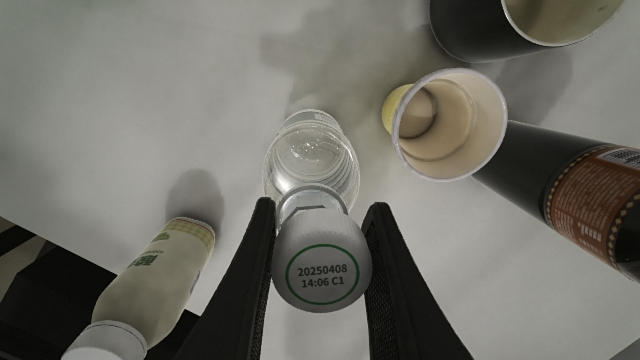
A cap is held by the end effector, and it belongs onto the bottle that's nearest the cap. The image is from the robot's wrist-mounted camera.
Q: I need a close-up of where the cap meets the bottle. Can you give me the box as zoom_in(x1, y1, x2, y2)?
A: zoom_in(260, 170, 400, 310)
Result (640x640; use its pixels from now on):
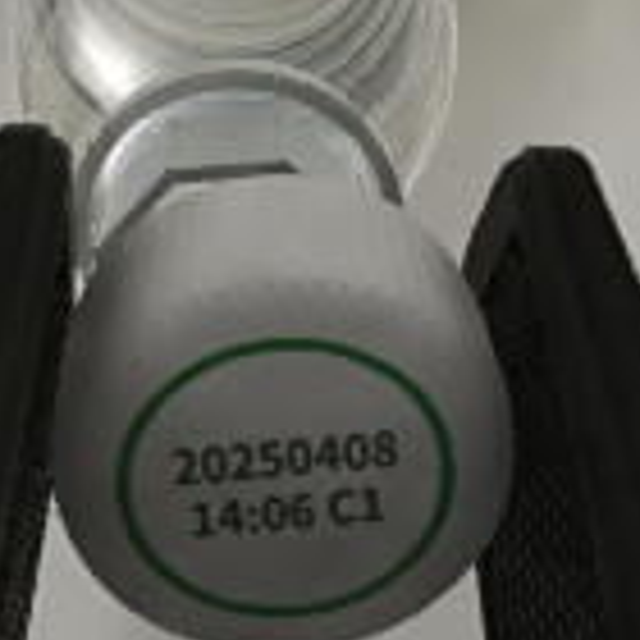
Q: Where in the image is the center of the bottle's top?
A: x=238, y=296
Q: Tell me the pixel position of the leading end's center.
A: x=275, y=358
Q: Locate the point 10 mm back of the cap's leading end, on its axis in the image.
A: x=282, y=442
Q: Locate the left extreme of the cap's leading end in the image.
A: x=66, y=370
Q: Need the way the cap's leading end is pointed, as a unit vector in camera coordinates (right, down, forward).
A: [-0.05, -0.35, 0.93]
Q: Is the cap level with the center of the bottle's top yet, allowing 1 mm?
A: No
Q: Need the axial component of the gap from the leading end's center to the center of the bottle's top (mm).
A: 13.2
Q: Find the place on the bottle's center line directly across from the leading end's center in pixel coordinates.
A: x=240, y=386
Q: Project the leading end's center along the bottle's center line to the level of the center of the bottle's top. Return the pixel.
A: x=269, y=271
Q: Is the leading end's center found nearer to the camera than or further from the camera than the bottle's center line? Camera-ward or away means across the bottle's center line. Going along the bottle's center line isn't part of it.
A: Nearer
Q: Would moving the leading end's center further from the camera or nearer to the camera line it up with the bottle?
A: Further
